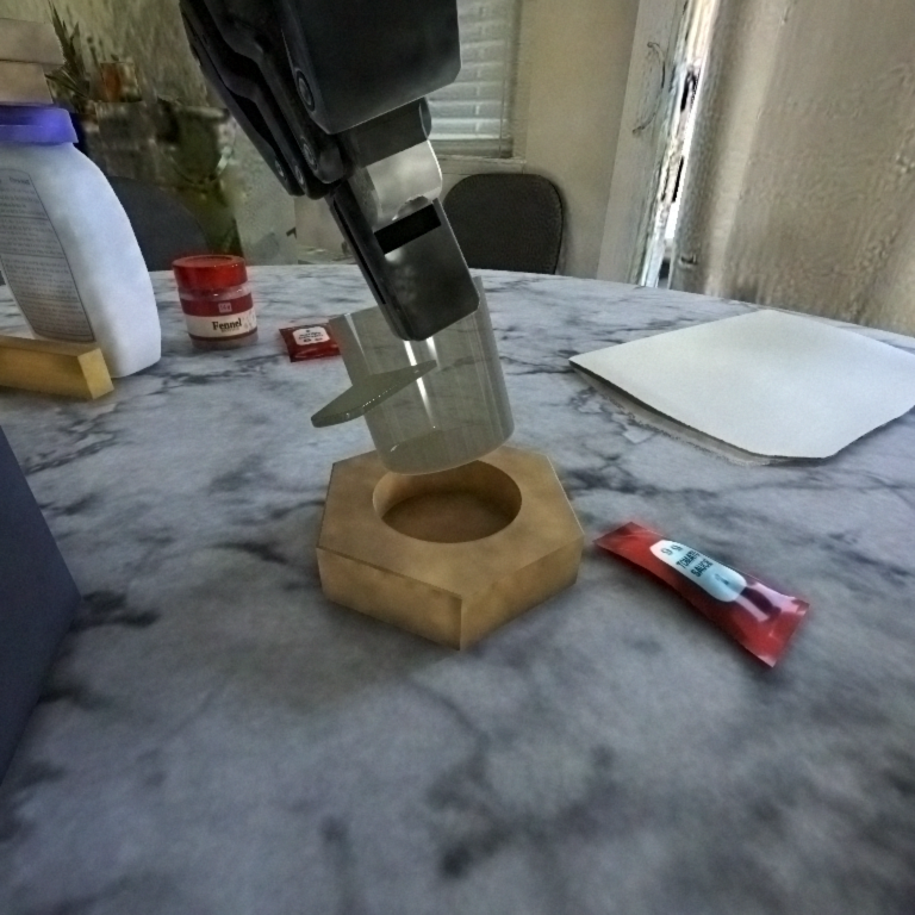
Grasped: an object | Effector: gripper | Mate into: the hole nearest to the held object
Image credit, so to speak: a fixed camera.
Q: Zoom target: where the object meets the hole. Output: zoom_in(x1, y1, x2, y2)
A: zoom_in(240, 250, 580, 590)
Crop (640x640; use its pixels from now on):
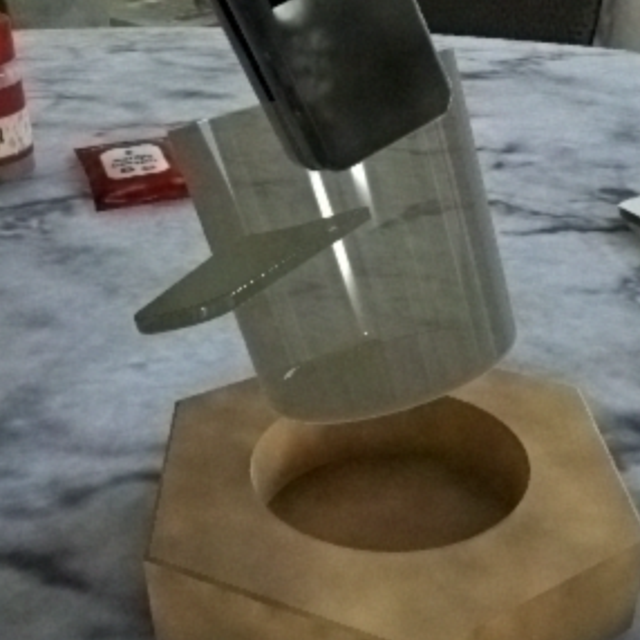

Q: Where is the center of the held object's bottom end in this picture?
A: [393, 372]

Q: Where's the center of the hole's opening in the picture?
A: [390, 460]

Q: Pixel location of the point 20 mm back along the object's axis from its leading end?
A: [360, 259]

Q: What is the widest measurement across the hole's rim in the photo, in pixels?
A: 279

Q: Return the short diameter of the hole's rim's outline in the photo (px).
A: 163

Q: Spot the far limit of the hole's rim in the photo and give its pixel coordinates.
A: [391, 387]

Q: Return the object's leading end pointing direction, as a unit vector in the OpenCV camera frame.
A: [0.27, 0.91, 0.32]

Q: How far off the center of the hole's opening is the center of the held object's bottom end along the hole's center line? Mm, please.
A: 18 mm

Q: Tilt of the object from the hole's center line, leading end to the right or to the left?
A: Right

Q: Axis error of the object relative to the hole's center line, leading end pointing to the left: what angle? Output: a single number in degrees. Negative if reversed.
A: -17

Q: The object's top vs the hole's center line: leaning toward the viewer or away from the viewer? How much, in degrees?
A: 12° away

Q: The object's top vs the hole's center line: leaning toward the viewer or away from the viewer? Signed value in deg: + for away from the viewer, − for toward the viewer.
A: 12

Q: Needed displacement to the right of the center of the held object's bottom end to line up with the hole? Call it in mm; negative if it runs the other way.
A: 0

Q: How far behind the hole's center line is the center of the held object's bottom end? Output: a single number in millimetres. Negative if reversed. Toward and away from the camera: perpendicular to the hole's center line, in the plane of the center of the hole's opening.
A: 0

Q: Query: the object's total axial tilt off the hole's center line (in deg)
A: 21
